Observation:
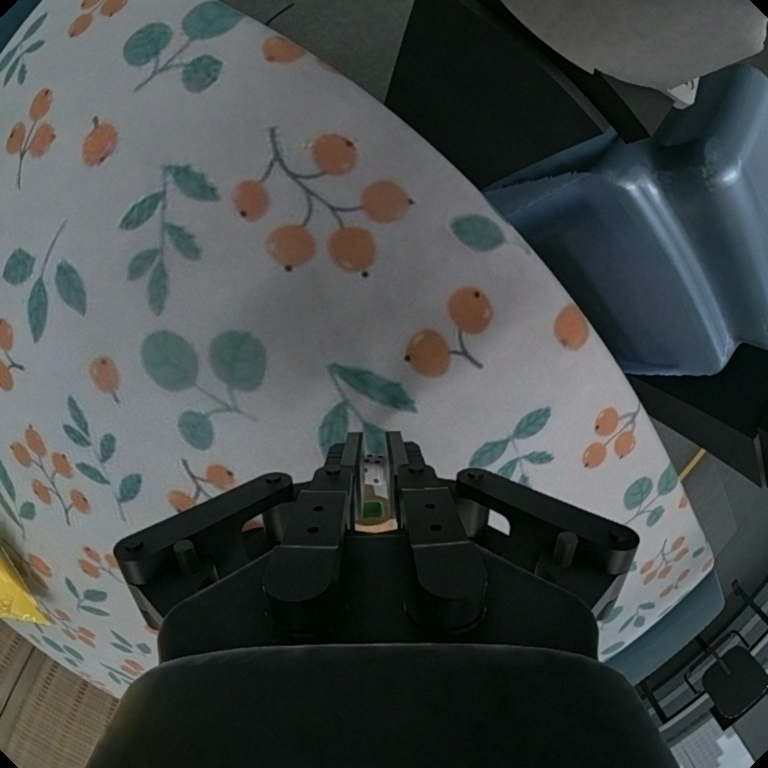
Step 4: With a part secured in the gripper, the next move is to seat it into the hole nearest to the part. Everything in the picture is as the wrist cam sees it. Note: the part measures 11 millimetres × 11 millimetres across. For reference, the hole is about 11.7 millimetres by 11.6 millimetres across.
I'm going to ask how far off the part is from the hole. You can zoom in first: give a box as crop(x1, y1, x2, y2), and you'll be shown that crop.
crop(330, 440, 440, 550)
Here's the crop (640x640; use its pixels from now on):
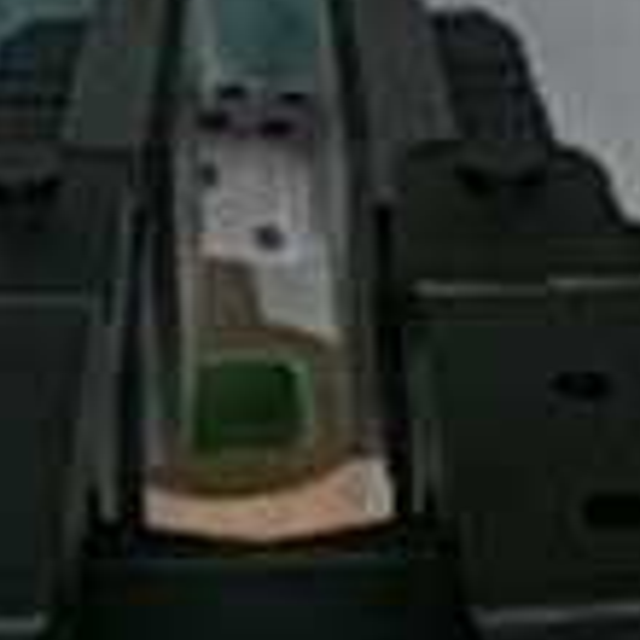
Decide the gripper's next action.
Roll the part 20 degrees counterclockwise, as seen from its rear end. Shift the part 2.7 mm left and 2.1 mm toward the camera. Then push it straight in.
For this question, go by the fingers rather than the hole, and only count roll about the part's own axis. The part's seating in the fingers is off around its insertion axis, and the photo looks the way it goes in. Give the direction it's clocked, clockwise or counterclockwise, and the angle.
clockwise, 16°
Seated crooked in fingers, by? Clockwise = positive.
+16°
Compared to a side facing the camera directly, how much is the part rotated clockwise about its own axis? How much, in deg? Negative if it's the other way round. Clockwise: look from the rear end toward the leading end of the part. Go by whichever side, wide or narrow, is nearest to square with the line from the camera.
+17
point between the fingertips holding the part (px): (261, 110)
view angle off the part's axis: 58 degrees
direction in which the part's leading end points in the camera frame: [0.02, 0.96, 0.29]
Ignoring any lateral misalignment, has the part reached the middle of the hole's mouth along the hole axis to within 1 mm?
no
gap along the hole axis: 15.3 mm
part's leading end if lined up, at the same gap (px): (223, 248)
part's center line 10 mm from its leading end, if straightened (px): (256, 122)
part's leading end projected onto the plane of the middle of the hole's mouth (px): (262, 388)
